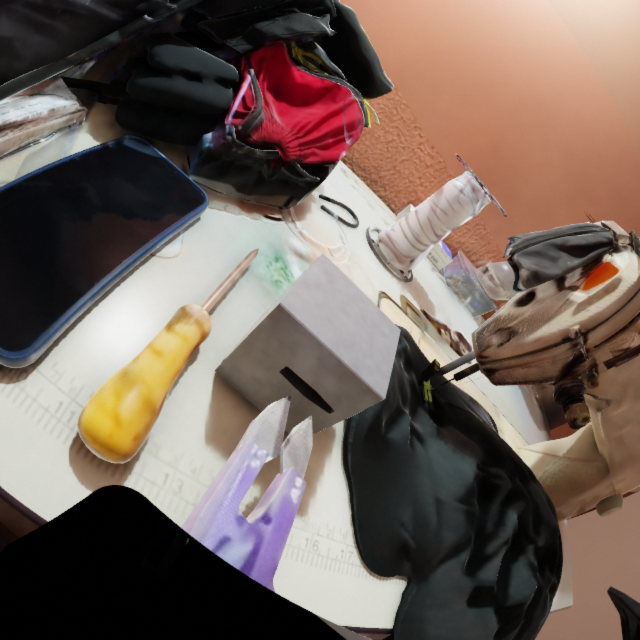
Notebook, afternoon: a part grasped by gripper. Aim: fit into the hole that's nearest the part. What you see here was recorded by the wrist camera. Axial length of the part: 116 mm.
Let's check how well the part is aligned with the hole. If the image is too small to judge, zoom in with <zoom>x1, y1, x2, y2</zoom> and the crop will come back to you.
<zoom>180, 360, 460, 640</zoom>
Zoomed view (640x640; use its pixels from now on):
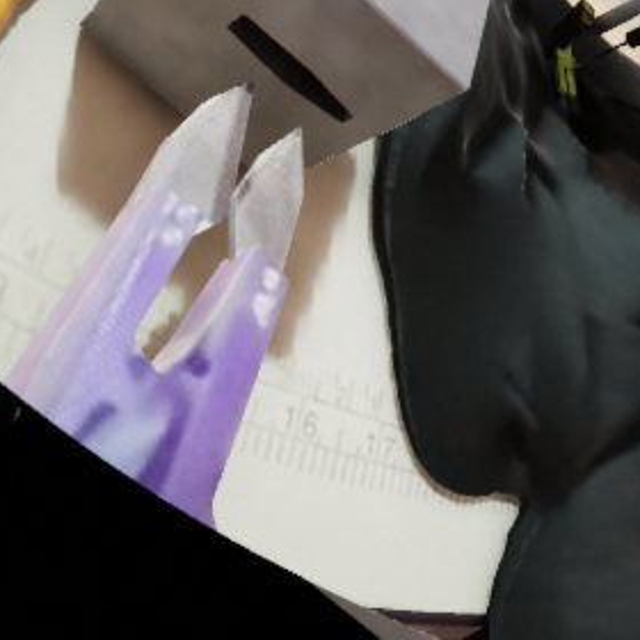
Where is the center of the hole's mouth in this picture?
[291, 72]
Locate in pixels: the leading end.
[275, 105]
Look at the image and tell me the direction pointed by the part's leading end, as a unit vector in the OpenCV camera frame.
[0.21, -0.30, 0.93]
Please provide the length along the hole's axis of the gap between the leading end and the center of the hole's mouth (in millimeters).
9
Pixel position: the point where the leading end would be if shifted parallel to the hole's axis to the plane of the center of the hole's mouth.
[292, 71]
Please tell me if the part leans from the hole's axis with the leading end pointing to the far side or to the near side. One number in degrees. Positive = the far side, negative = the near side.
16
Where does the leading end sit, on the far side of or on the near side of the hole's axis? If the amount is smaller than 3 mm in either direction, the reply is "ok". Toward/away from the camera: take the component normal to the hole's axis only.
ok
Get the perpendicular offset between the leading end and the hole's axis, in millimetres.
0
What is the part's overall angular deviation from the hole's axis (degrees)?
16
